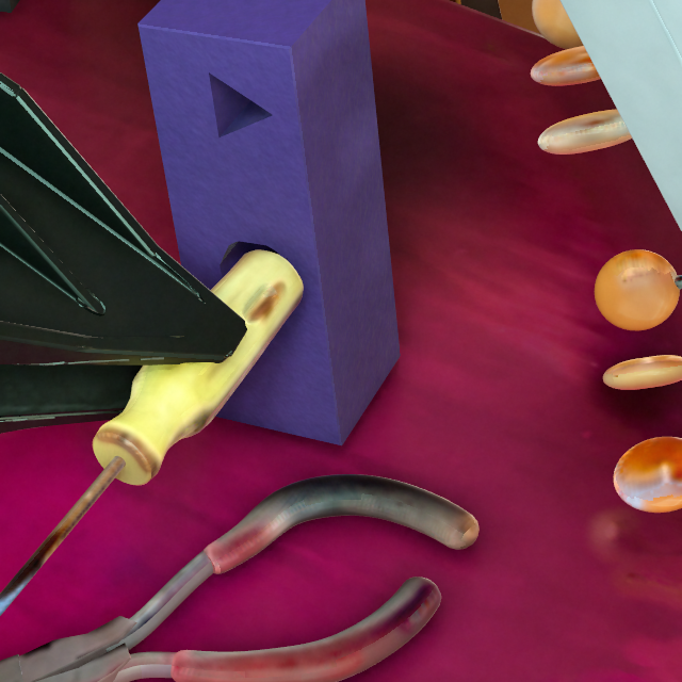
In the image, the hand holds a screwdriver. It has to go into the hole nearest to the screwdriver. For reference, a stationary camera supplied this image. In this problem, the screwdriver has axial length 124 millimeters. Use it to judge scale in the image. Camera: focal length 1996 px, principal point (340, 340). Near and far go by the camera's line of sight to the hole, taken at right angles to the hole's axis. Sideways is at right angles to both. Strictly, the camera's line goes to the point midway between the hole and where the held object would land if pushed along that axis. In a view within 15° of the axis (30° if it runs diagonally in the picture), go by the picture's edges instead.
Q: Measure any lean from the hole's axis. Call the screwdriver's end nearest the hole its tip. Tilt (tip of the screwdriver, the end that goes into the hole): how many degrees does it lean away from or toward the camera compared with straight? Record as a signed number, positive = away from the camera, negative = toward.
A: -5°

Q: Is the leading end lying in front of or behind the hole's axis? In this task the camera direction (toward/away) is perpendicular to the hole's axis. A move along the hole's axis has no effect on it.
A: In front

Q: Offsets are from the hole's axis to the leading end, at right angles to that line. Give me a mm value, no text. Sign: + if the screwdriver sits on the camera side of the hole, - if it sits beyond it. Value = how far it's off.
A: 5

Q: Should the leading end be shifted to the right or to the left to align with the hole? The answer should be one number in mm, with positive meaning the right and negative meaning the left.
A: -3

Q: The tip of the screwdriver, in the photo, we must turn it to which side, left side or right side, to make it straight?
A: left
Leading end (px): (274, 276)
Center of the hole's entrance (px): (258, 276)
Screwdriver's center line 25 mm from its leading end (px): (219, 341)
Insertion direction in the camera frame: [0.41, -0.60, 0.69]
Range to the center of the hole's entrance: 47.7 cm
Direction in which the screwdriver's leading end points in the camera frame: [0.48, -0.62, 0.62]
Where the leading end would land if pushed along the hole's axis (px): (277, 272)
